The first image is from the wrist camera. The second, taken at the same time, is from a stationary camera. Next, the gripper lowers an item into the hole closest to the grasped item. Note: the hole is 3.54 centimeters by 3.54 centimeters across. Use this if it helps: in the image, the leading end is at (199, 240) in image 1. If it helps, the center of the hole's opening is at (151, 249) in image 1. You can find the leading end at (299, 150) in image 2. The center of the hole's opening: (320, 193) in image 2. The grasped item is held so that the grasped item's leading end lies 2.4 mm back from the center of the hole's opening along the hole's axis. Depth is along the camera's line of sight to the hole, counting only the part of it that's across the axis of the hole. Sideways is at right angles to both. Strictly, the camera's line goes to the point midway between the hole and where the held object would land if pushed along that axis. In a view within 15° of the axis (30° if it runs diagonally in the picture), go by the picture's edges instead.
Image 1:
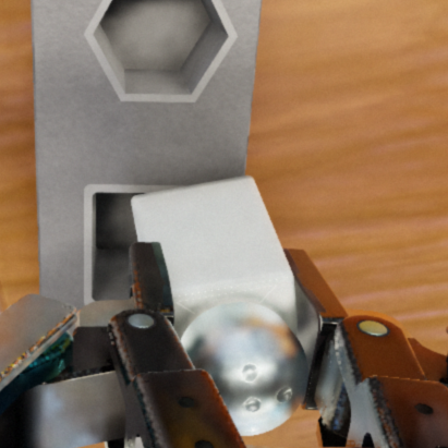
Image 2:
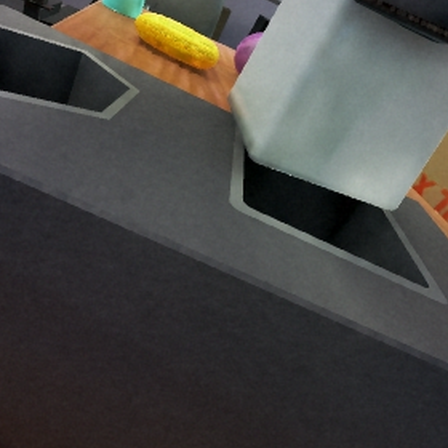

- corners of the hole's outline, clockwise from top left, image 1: (92, 192), (215, 194), (207, 303), (91, 301)
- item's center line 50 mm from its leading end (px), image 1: (227, 326)
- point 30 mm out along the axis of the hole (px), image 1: (156, 297)
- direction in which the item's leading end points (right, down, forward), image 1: [-0.01, -0.39, 0.92]
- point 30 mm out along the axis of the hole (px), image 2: (412, 62)
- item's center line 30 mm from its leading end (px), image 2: (371, 30)
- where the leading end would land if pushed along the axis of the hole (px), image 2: (294, 158)
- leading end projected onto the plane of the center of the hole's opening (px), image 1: (198, 236)
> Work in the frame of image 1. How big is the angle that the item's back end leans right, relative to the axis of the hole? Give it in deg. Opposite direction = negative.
+1
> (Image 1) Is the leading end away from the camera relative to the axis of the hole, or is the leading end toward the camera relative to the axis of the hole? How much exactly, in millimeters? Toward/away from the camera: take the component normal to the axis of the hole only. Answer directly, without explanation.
toward, 1.3 mm
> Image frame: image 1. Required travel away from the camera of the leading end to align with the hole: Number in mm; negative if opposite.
+1.3
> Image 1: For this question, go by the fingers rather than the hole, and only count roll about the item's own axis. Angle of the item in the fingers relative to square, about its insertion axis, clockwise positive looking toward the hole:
-13°
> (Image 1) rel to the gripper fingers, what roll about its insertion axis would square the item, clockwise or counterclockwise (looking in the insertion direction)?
clockwise
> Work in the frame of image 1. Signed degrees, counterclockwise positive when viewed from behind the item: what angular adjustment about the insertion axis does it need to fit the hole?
-11
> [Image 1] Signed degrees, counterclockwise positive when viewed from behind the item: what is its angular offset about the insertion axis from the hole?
+11
